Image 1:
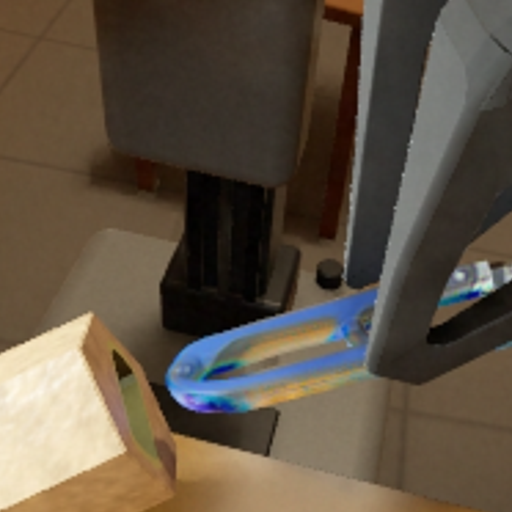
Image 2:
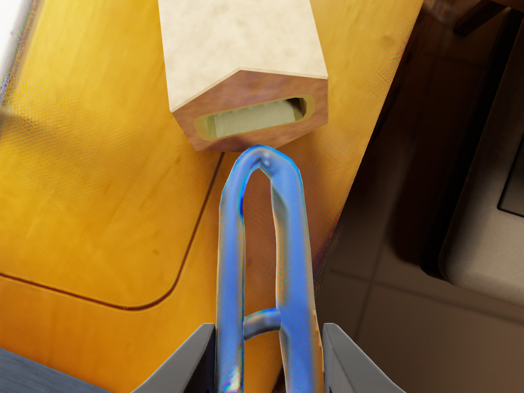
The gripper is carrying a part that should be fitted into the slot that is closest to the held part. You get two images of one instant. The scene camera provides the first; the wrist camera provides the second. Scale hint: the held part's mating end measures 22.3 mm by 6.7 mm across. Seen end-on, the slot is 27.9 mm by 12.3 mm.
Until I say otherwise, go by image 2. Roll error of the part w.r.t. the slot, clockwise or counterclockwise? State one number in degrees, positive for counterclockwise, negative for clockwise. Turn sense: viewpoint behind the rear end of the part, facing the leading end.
-8

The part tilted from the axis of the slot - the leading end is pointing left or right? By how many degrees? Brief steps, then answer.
Leading end at (260, 147)
50 mm back along its center line: (265, 348)
If it were straight, that would be at (295, 345)
The difference has a component of 31.6 px left
At about 4.37 px/mm, that's 31.6 / 4.37 = 7.2 mm
Its rear end leans asin(7.2 / 50) = 8° that way, so its leading end points right
So: Right, 8 degrees

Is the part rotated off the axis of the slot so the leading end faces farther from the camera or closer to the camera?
Closer

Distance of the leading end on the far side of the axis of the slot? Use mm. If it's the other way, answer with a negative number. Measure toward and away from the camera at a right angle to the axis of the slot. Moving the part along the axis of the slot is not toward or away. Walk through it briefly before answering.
Image 2: leading end at (260, 147), slot at (255, 118)
Image 1: leading end at (169, 387), slot at (134, 402)
Let g be the gap along the axis, d the offset away from image 2's camera, and s the offset to the right in image 2
s ≈ 0.0 mm
In image 2 it looks 7.5 mm out along the axis: 0.87 g + 0.5 d = 7.5
In image 1 it looks 0.1 mm across the axis (down is positive): 0.68 d - 0.73 s = 0.1
Solving: g = 8.5 mm, d = 0.1 mm
So: 0.1
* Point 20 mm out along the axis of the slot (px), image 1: (215, 365)
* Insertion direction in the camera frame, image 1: [-0.91, 0.42, -0.02]
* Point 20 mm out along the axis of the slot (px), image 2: (267, 187)
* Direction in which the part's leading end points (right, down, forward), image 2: [-0.02, -0.97, 0.25]
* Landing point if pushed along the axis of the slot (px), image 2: (255, 118)
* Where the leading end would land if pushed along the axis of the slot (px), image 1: (134, 403)
